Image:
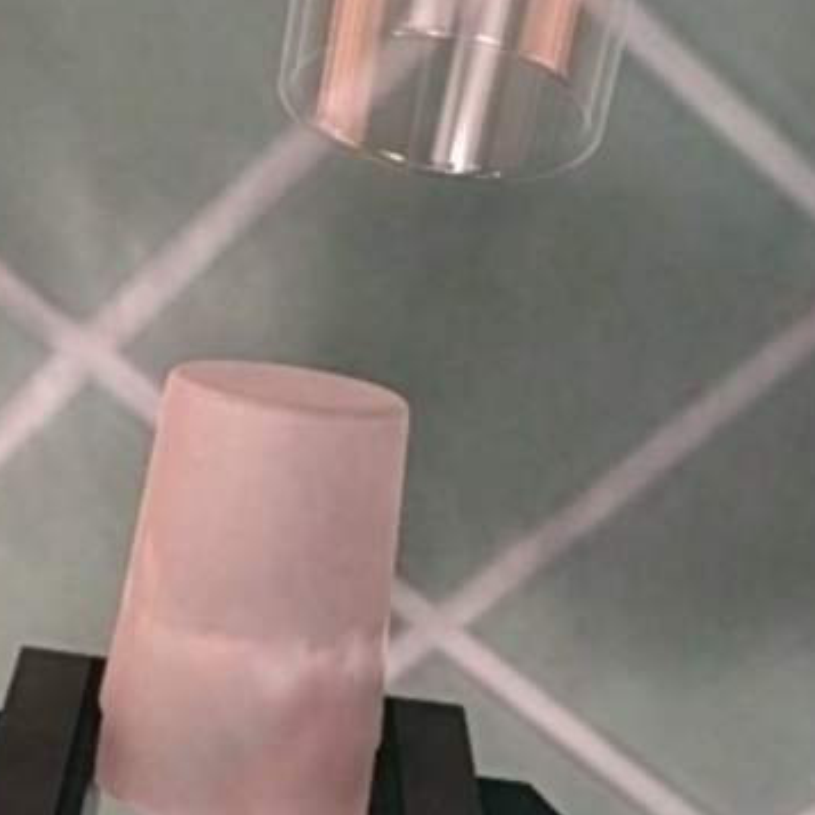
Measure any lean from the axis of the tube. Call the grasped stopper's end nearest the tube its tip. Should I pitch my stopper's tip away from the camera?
No.
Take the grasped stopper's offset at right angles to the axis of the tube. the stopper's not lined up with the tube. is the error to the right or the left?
to the left
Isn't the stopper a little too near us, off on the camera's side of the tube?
Yes
